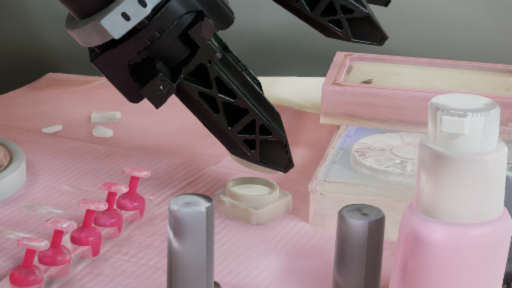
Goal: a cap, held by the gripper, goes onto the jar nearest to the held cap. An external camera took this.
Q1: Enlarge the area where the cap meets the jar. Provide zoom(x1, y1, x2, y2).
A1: zoom(210, 130, 310, 230)
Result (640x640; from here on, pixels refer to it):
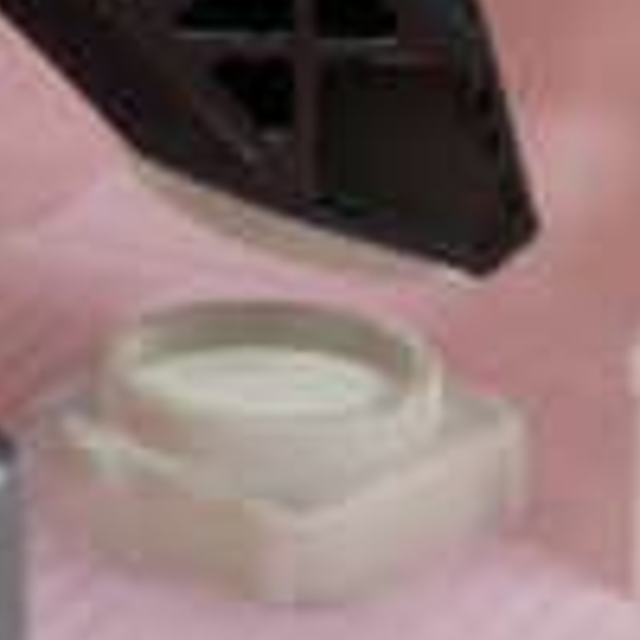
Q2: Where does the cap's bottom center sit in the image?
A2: [308, 188]
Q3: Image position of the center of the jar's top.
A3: [273, 358]
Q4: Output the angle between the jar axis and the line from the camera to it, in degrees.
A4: 68
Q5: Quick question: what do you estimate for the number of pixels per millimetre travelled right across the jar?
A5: 13.4
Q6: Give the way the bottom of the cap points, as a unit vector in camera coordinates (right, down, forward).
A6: [-0.26, 0.90, 0.35]
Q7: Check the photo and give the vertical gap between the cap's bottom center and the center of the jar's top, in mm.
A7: 10.4
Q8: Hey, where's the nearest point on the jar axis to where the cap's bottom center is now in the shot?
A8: [278, 227]
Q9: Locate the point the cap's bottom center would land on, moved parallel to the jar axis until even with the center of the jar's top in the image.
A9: [304, 317]
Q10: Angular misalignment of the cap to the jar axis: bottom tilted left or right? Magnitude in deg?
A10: 13 deg left
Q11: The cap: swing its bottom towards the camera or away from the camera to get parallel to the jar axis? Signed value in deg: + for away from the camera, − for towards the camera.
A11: -1
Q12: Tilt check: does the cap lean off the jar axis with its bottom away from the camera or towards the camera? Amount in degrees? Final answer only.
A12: 1 deg away
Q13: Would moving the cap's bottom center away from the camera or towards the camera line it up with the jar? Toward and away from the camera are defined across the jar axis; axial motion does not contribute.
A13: towards
